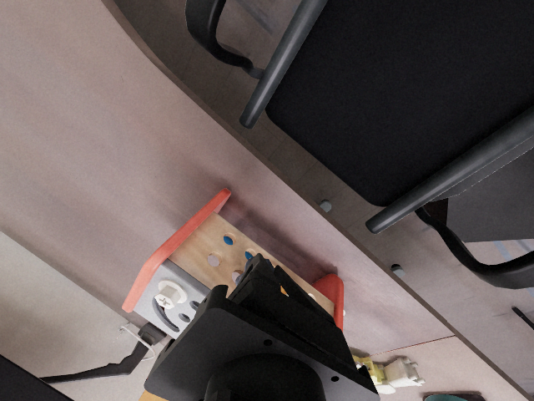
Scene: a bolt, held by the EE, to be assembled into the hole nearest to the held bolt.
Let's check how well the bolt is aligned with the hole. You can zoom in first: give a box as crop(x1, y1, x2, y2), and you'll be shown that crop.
crop(190, 240, 290, 340)
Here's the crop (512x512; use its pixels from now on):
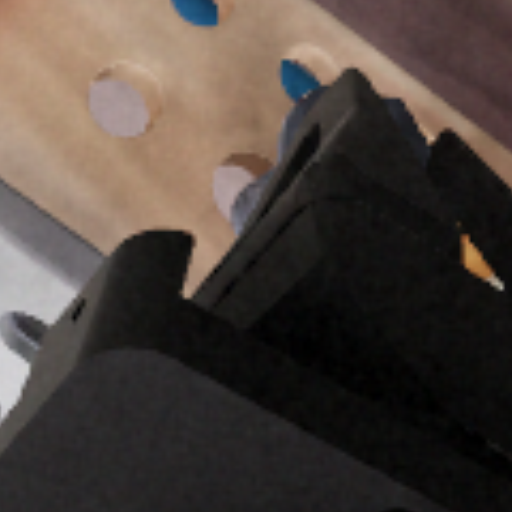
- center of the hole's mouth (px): x=248, y=189
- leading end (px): x=257, y=219
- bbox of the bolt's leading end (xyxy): [228, 186, 286, 254]
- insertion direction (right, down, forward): [-0.52, 0.58, 0.63]
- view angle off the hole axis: 30°
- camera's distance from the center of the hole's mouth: 23.7 cm
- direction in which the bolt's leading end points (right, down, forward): [-0.54, 0.55, 0.63]
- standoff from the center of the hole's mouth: 0.6 mm
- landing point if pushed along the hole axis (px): x=256, y=220

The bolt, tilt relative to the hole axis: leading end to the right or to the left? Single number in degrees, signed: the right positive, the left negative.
-2

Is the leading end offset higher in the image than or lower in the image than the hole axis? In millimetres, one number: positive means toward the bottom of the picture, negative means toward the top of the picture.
6.3

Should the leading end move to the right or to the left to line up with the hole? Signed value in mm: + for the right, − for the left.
-2.8

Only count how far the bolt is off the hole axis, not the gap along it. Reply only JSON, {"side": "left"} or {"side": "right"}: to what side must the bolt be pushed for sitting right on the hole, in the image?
{"side": "left"}
